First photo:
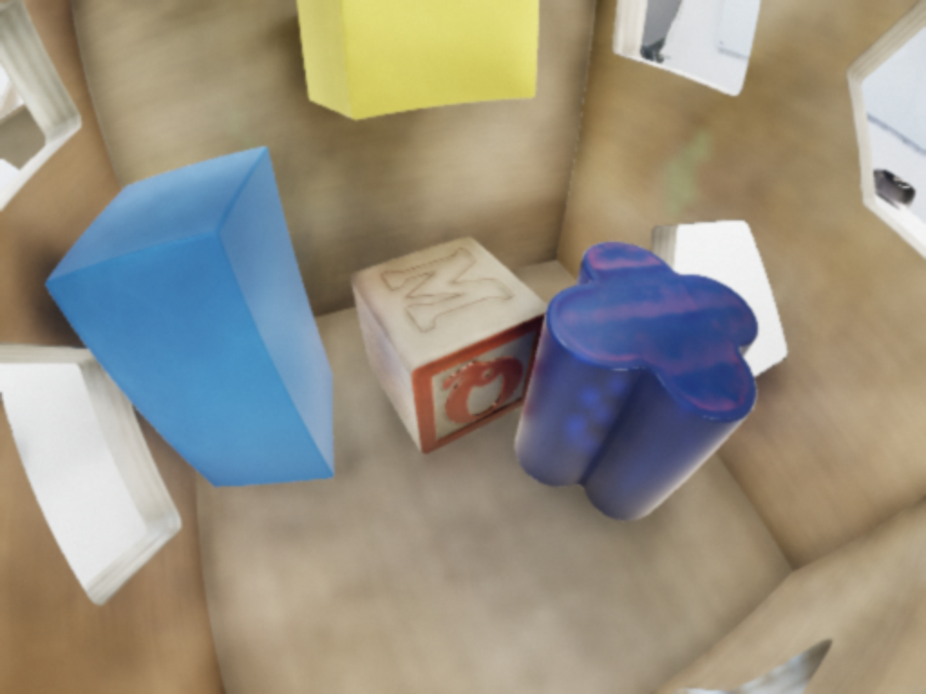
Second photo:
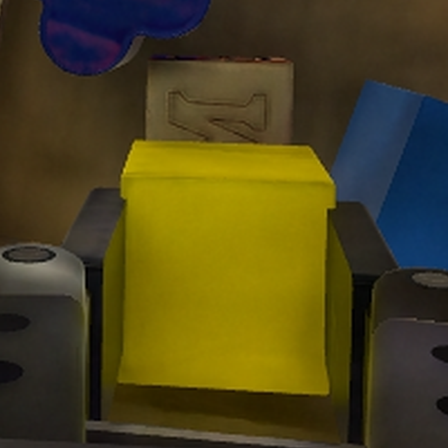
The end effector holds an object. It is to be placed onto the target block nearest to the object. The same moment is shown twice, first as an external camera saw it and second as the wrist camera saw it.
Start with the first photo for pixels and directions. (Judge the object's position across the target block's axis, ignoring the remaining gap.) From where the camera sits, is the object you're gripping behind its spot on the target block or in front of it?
Behind
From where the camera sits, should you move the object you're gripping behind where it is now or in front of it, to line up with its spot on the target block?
In front
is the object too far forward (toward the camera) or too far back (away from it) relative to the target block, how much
too far back, 11.7 mm
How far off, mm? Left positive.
5.2 mm
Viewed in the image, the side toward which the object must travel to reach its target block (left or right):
Right
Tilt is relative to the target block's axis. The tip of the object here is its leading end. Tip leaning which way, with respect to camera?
Toward the camera.
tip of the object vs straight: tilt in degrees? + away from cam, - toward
-3°
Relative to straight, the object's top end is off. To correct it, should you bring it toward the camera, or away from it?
toward
